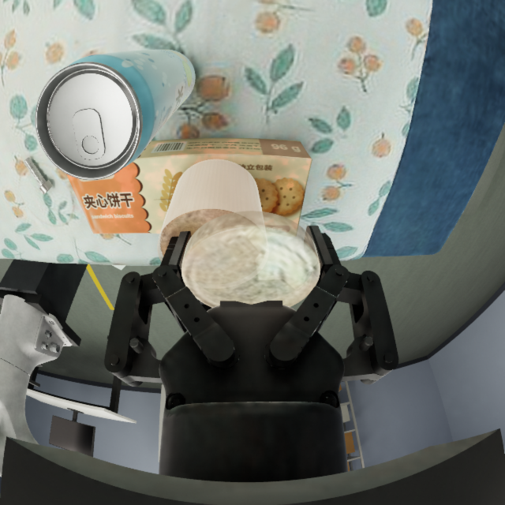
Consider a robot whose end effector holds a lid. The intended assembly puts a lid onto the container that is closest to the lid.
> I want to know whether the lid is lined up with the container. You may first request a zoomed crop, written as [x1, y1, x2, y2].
[90, 70, 400, 380]
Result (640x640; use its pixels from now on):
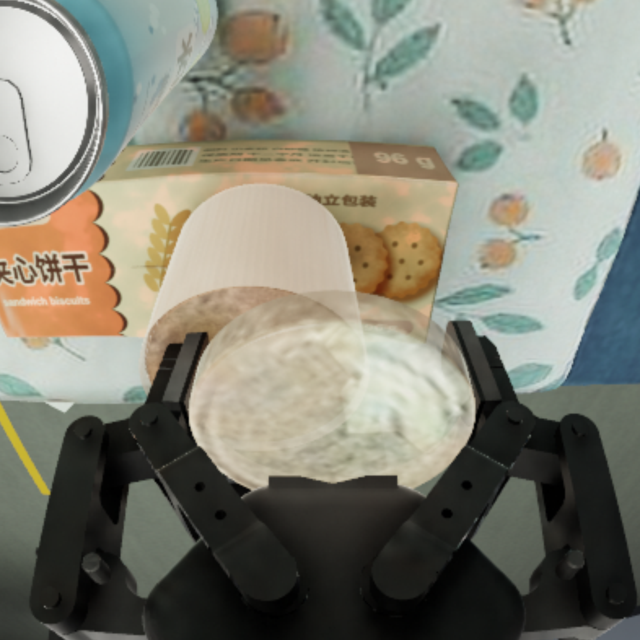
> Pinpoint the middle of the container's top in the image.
(253, 376)
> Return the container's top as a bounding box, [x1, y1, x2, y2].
[145, 286, 364, 443]
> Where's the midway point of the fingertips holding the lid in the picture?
(331, 329)
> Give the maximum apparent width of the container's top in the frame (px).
219
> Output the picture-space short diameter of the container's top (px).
156
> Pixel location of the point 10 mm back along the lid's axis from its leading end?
(332, 428)
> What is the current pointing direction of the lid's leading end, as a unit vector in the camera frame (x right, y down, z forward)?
[-0.01, -0.71, 0.70]
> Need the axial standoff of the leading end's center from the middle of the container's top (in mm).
21.4
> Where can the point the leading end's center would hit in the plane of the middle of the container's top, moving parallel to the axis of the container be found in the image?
(327, 353)
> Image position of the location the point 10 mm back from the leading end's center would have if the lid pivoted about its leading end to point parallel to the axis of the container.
(334, 428)
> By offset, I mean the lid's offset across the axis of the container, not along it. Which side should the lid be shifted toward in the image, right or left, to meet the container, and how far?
Left, 24.5 mm
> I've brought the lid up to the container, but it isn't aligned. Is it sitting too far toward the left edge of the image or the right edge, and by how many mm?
The right edge, 24.5 mm
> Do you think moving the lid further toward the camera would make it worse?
Yes
